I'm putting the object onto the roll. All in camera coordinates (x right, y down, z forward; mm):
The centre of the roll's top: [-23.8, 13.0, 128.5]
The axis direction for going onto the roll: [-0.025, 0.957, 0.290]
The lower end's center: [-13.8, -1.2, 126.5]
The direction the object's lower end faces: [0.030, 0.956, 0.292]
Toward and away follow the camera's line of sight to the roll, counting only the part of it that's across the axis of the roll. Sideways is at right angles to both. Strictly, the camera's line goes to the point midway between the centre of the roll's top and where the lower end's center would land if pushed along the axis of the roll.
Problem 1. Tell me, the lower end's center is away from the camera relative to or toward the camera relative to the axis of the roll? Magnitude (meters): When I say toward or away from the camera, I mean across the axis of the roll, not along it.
Away, 0.001 m

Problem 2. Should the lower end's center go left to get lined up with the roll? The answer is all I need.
Yes

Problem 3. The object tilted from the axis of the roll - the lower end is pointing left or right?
Right
